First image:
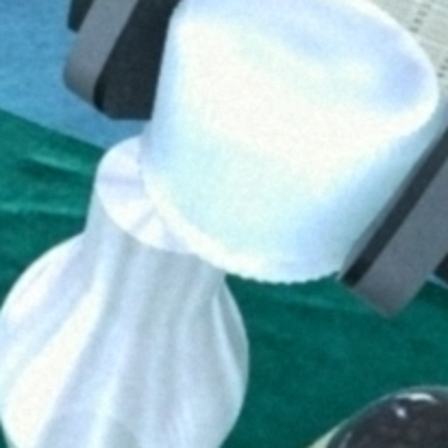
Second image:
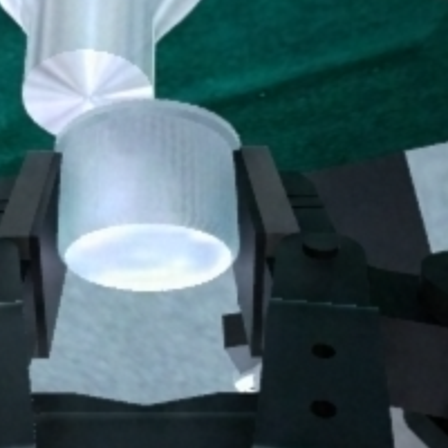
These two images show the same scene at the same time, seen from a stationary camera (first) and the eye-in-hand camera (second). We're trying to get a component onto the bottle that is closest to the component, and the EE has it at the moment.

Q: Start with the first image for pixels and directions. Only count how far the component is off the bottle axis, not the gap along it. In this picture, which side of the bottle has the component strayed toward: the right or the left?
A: It has strayed toward the right.
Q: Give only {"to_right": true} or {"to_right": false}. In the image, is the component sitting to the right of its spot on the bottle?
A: {"to_right": true}
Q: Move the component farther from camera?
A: Yes
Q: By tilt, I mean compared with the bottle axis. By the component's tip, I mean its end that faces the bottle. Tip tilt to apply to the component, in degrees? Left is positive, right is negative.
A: +3°
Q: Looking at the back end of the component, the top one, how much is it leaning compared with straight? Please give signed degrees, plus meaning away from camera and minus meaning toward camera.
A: -8°
